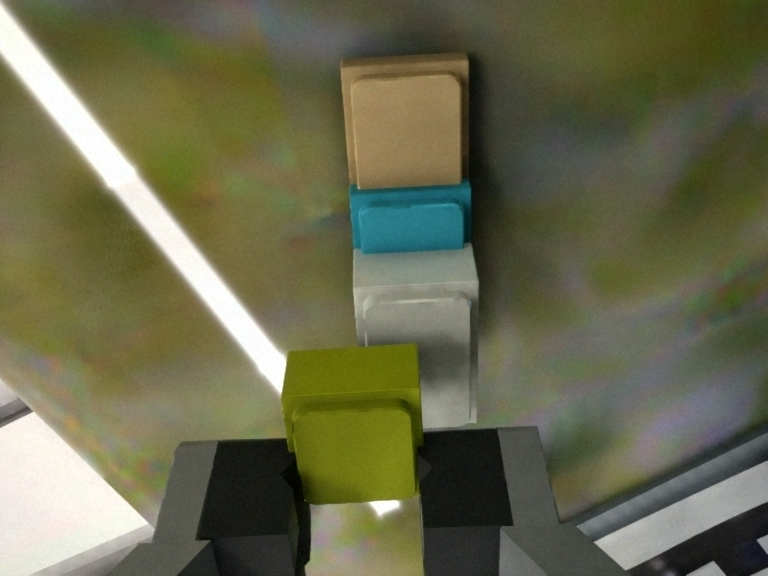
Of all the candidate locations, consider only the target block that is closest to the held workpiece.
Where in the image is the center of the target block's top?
(419, 368)
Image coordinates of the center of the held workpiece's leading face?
(357, 399)
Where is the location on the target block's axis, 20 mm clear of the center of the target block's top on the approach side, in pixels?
(428, 481)
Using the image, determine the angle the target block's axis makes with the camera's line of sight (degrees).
39 degrees
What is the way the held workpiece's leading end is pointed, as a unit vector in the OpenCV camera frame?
[-0.01, -0.48, 0.88]
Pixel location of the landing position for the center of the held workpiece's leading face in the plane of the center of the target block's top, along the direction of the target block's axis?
(357, 371)
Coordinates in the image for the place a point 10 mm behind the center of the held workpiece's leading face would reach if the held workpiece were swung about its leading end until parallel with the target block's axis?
(357, 456)
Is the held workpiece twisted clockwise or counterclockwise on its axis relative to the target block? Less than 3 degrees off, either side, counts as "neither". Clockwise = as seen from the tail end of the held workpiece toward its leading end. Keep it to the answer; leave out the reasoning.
neither
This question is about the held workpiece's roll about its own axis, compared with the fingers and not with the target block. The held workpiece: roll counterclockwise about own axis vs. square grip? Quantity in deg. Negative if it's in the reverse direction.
1
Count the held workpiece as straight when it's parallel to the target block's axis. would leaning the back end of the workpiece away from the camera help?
yes
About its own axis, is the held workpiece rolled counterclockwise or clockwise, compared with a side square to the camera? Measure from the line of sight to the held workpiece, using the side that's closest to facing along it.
counterclockwise
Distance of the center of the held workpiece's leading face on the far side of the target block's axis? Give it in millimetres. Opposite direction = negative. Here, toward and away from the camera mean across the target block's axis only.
0
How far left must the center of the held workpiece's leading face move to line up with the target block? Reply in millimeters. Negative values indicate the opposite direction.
-8
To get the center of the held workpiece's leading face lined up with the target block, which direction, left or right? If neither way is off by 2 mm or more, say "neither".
right
